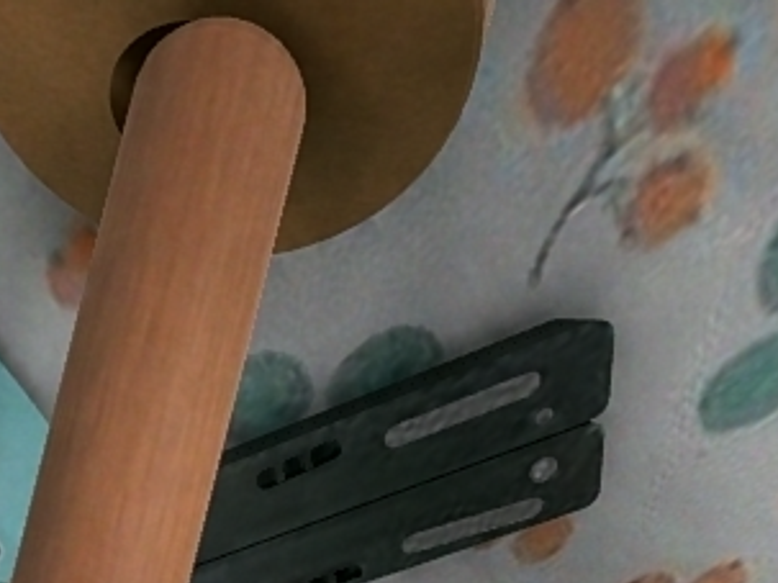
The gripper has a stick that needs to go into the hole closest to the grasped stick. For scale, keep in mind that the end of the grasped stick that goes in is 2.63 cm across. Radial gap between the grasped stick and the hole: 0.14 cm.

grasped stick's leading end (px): x=220, y=99
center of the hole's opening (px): x=196, y=113
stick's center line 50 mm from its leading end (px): x=139, y=423
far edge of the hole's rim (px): x=182, y=177
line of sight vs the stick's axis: 47°
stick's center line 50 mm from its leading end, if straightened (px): x=143, y=429
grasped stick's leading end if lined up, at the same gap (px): x=192, y=128
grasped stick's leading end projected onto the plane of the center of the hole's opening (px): x=224, y=83

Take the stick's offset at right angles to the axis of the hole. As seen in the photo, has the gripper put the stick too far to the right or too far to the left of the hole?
It has put it too far to the right.

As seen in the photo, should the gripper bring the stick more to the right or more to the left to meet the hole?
It should bring it more to the left.

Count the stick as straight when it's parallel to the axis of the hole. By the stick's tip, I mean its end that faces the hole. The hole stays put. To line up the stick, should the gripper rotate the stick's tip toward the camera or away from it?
Rotate the tip 3° toward the camera.

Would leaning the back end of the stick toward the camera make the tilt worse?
Yes

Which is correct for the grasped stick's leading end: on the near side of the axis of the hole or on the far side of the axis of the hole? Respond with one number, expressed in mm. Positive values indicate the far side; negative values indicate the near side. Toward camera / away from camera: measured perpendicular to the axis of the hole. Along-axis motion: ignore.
-6.4

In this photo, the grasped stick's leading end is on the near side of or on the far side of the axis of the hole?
near side
